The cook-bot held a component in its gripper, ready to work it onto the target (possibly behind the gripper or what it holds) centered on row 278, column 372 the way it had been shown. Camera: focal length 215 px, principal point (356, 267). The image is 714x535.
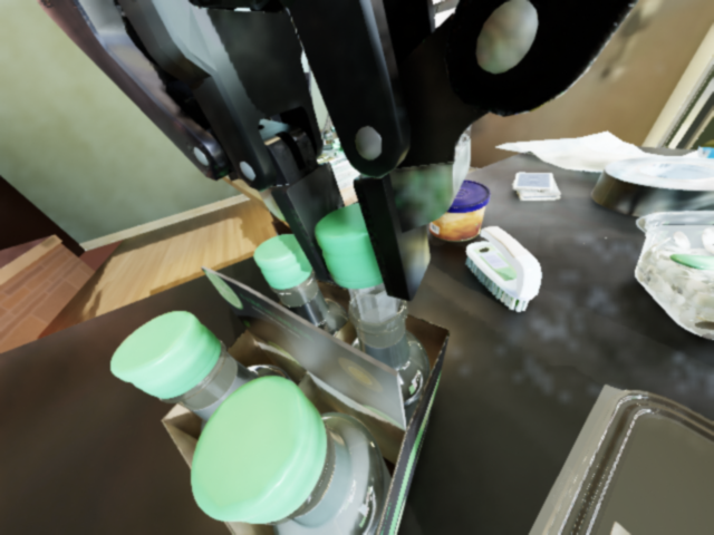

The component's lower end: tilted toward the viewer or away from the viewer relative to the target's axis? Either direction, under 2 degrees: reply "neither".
Toward

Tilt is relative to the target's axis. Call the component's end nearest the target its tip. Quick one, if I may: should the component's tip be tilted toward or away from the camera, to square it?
Away

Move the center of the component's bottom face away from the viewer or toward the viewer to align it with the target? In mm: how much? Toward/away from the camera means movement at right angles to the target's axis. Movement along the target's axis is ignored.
Away, 2 mm

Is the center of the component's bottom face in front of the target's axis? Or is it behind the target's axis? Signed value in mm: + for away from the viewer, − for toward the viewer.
-2

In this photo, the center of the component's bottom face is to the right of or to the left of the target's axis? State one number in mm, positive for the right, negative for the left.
-2

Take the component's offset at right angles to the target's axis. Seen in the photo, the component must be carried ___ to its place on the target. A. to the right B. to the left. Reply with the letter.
A

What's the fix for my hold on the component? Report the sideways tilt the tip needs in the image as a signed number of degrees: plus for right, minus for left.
-4°

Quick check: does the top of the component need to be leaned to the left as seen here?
No.
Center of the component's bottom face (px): (365, 265)
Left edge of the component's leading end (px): (331, 273)
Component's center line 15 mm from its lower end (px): (355, 227)
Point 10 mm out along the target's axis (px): (369, 258)
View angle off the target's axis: 48 degrees
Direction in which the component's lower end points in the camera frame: [0.24, 0.79, 0.56]
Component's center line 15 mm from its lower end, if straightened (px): (359, 227)
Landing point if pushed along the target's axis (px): (369, 283)
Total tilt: 6 degrees
